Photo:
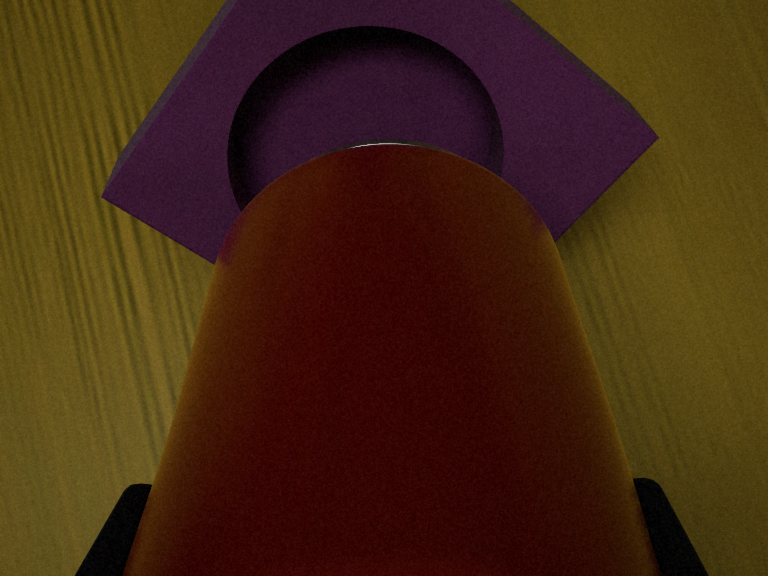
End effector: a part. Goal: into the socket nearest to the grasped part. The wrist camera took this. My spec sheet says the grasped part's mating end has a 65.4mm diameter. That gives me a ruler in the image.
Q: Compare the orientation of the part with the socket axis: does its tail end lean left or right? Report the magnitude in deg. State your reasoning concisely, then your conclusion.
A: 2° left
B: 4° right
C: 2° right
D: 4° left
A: Leading end at (387, 259)
50 mm back along its center line: (388, 425)
If it were straight, that would be at (410, 422)
The difference has a component of 22.5 px left
At about 6.41 px/mm, that's 22.5 / 6.41 = 3.5 mm
Its tail end leans asin(3.5 / 50) = 4° that way, so its leading end points right
So: D

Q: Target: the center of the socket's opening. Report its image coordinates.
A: (366, 164)

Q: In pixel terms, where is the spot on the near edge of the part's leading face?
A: (371, 136)

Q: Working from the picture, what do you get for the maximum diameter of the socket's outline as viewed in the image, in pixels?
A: 276 px

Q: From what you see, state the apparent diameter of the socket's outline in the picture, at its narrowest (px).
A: 253 px

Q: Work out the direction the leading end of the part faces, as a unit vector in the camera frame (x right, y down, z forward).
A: [0.00, -0.54, 0.84]

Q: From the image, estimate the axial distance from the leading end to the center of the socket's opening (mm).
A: 42.1 mm

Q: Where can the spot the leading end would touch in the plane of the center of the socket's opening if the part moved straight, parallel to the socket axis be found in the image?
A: (374, 170)
